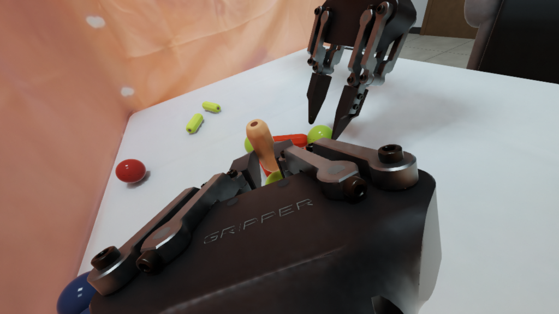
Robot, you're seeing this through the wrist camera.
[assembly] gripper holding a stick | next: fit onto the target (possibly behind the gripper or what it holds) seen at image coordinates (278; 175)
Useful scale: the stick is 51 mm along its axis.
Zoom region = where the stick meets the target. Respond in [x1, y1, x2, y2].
[220, 100, 330, 210]
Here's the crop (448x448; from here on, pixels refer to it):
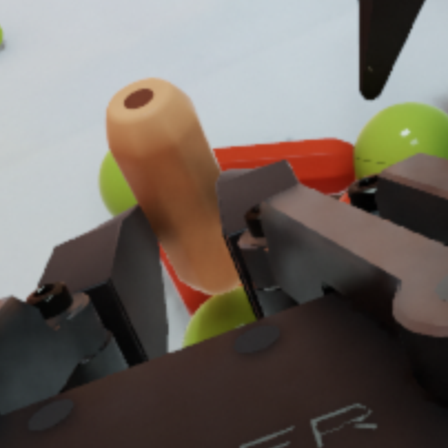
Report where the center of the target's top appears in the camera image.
(236, 308)
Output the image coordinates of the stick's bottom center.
(222, 273)
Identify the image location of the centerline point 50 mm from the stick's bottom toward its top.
(139, 101)
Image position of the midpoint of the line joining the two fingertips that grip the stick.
(188, 199)
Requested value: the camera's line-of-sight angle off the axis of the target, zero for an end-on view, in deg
43 degrees
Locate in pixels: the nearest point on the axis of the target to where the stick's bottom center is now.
(227, 280)
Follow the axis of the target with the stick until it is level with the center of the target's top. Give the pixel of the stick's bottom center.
(231, 302)
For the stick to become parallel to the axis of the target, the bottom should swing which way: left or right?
Left
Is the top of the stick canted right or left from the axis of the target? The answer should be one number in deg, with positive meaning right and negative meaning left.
-5
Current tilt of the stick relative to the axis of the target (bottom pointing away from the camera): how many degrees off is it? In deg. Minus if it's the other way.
1
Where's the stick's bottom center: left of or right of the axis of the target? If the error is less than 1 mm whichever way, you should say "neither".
neither
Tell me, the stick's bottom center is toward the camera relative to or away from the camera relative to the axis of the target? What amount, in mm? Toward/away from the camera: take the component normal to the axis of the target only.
Away, 2.6 mm
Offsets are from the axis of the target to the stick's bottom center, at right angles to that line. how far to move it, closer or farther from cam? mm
closer, 2.6 mm
